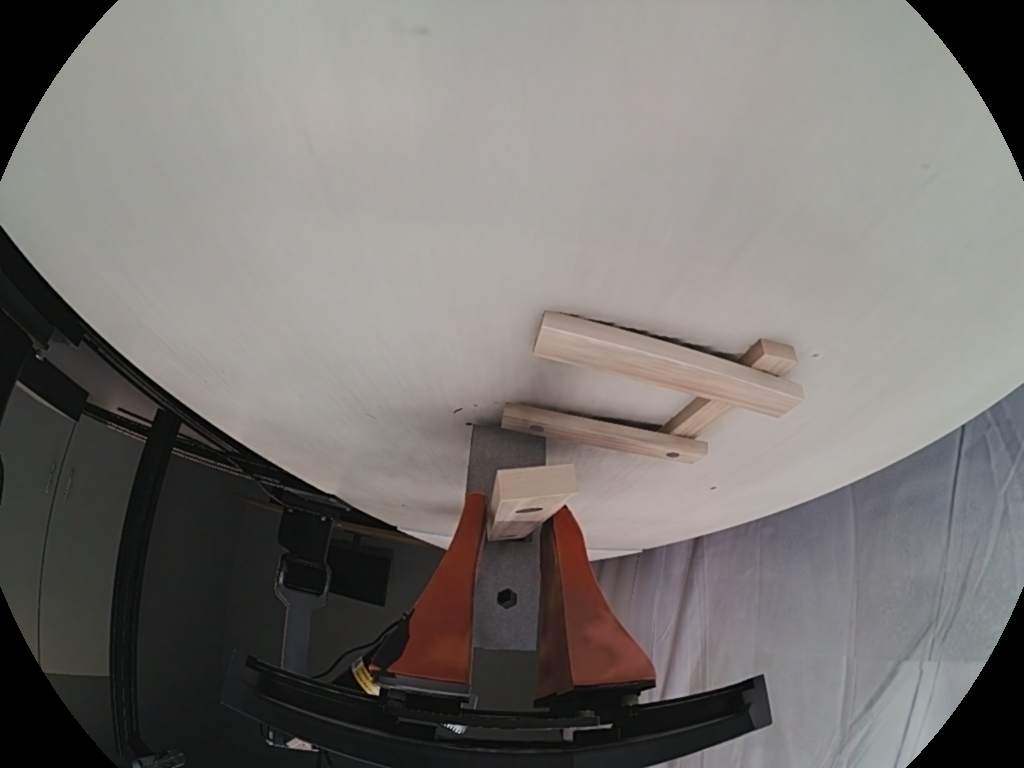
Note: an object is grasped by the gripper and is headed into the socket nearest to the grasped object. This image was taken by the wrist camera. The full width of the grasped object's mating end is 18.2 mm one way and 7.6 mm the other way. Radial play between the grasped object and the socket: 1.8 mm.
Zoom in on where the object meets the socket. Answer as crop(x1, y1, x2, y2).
crop(440, 500, 540, 600)
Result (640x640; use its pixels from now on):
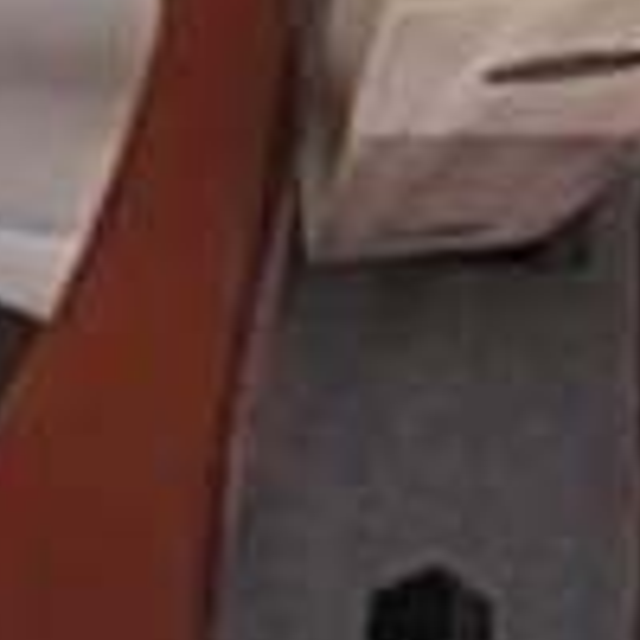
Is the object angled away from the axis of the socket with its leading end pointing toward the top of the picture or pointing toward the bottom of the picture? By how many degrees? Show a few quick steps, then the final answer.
Leading end at [417, 206]
50 mm back along its center line: [474, 120]
If it were straight, that would be at [487, 129]
The difference has a component of 7.9 px toward the top of the picture
At about 16.54 px/mm, that's 7.9 / 16.54 = 0.5 mm
Its back end leans asin(0.5 / 50) = 1° that way, so its leading end points toward the bottom of the picture
=> down, 1°
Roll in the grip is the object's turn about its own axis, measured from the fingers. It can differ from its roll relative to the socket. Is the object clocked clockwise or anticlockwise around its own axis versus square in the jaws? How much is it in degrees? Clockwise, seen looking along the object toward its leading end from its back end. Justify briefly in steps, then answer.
Across its leading end, its midline runs from [302, 216] to [532, 195]
Square in the fingers, that would run from [302, 196] to [532, 215]
So it's rolled about 10° anticlockwise
=> anticlockwise, 10°
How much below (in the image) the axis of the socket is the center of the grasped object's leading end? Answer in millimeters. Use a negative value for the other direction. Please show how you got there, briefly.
Leading end at [417, 206], socket at [460, 195]
Gap along the axis ≈ 3.6 mm
Pushed straight in, it lands at [414, 210]
Its miss has a component of 16.4 px toward the bottom of the picture
Scale that way ≈ 12.15 px/mm
Offset = 16.4 / 12.15 = 1.3 mm
=> 1.3
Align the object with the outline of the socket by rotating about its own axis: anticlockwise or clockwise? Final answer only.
clockwise
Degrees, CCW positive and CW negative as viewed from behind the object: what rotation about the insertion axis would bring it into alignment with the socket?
-10°
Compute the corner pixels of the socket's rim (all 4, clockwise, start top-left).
[330, 116], [598, 137], [590, 271], [319, 251]
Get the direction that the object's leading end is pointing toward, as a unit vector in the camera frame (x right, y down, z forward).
[-0.08, 0.47, 0.88]
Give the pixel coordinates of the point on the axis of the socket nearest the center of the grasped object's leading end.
[465, 190]
